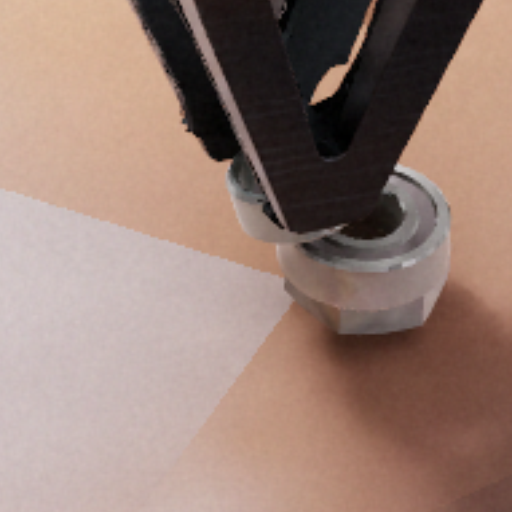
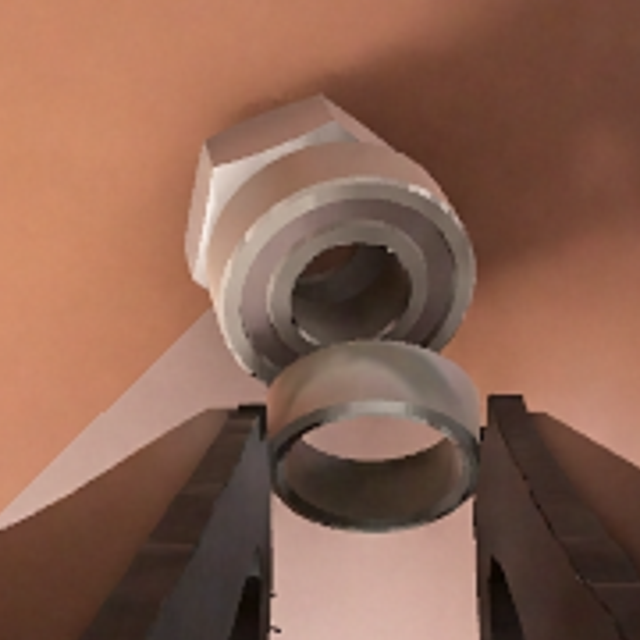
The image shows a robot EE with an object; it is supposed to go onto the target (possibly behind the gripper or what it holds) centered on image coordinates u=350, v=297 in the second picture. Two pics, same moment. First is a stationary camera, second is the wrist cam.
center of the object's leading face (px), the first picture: x=309, y=204
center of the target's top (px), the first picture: x=364, y=211
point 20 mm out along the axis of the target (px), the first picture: x=370, y=83
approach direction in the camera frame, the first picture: [-0.06, 0.78, 0.62]
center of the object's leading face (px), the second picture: x=372, y=405
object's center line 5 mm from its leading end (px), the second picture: x=373, y=455
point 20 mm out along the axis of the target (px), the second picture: x=415, y=452
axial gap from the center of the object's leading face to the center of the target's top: 4 mm
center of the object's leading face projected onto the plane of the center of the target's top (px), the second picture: x=360, y=375
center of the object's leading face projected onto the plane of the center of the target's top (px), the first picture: x=308, y=230

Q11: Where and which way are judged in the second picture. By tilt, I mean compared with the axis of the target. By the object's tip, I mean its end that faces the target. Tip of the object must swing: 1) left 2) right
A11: 1

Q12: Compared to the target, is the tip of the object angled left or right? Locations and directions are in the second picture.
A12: Right.

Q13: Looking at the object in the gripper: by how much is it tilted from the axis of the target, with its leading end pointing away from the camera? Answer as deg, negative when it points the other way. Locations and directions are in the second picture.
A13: -9.9

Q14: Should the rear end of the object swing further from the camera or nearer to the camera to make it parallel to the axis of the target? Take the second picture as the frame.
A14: nearer

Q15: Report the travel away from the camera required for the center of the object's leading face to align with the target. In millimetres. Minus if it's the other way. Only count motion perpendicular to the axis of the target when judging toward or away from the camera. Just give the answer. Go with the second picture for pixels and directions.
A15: -8

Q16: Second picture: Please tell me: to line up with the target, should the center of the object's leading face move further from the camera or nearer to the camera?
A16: nearer

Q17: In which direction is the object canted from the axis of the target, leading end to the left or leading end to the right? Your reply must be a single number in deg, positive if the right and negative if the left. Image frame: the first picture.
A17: 18.2

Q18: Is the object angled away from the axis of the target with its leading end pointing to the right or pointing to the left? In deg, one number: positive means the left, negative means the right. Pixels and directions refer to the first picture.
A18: -18.2
